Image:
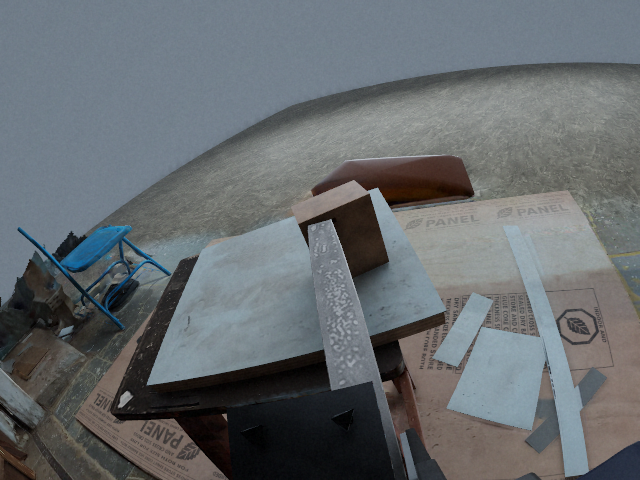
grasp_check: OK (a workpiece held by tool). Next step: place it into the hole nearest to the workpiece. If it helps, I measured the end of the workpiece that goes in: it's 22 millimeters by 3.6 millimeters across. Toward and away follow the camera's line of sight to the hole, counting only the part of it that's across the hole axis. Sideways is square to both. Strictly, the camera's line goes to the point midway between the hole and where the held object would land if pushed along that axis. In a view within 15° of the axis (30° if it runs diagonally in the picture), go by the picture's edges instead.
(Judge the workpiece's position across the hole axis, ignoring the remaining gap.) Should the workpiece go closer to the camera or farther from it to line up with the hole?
Farther
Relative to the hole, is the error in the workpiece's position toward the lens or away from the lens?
Toward the lens
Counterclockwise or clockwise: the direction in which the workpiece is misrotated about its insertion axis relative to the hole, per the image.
clockwise
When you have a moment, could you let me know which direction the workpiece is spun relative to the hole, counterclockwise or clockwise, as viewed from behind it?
Clockwise
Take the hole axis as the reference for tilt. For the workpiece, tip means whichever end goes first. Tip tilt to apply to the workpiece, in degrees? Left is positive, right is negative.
+11°
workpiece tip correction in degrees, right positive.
-11
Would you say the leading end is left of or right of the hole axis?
left
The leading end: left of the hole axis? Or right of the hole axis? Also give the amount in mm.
2 mm left
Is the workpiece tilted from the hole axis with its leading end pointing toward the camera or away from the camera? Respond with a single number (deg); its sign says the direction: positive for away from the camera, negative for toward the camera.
-14
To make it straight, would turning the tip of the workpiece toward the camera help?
No
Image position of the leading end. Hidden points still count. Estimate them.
(319,223)
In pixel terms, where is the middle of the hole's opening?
(323,224)
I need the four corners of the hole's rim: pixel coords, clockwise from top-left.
(309,228), (335,217), (337,221), (311,232)
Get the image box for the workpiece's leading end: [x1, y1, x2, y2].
[306, 219, 332, 228]
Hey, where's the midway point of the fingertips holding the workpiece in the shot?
(373,456)
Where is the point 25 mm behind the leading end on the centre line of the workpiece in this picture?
(324,246)
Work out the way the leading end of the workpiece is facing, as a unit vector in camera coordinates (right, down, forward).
[-0.16, -0.69, 0.70]
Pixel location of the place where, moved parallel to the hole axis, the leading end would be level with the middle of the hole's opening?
(318,222)
